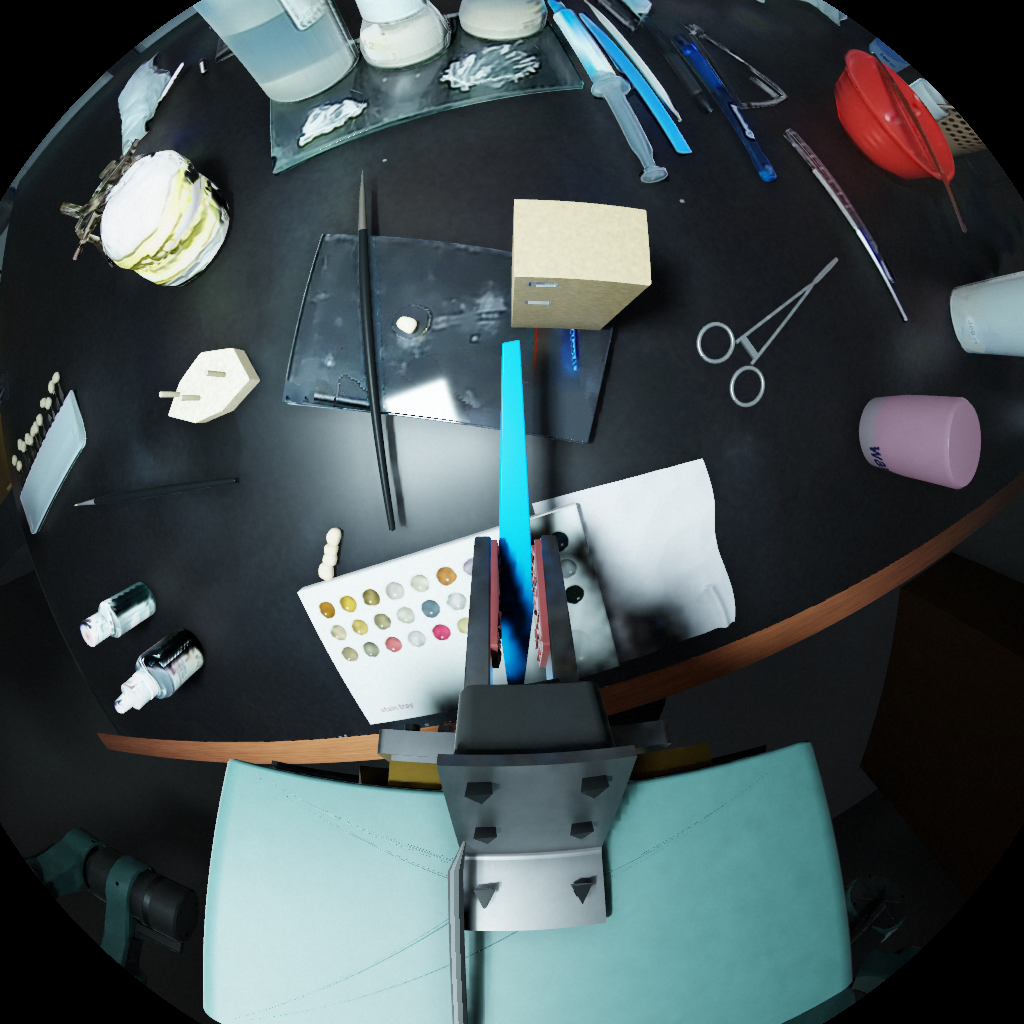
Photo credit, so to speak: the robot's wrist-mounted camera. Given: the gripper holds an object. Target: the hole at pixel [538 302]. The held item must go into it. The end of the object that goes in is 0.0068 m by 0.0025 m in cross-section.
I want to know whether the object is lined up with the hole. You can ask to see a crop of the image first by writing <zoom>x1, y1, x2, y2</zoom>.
<zoom>430, 280, 590, 440</zoom>
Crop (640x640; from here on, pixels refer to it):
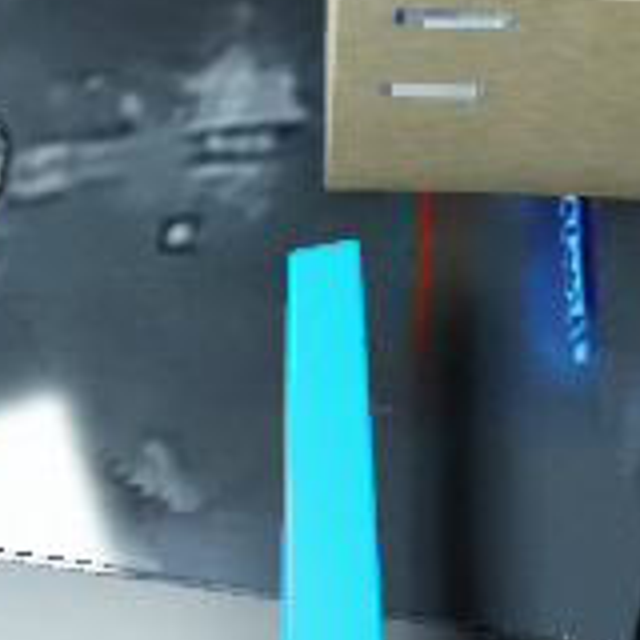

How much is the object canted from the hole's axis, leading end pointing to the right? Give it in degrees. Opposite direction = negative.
-1

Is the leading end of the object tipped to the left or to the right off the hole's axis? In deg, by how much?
left, 1 deg

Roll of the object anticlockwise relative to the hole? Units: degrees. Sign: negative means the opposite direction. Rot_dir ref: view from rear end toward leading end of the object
0

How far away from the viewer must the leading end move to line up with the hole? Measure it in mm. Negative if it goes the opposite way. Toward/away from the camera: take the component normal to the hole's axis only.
-1.5

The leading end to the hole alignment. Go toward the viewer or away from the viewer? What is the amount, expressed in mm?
toward, 1.5 mm
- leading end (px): (324, 242)
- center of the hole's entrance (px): (432, 90)
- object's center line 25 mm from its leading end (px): (330, 532)
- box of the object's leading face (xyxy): [288, 239, 360, 245]
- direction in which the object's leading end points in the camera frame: [-0.02, -0.98, -0.22]
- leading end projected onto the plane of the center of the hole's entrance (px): (324, 94)
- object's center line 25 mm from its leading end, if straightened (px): (324, 532)
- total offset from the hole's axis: 9.2 mm
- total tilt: 1 deg
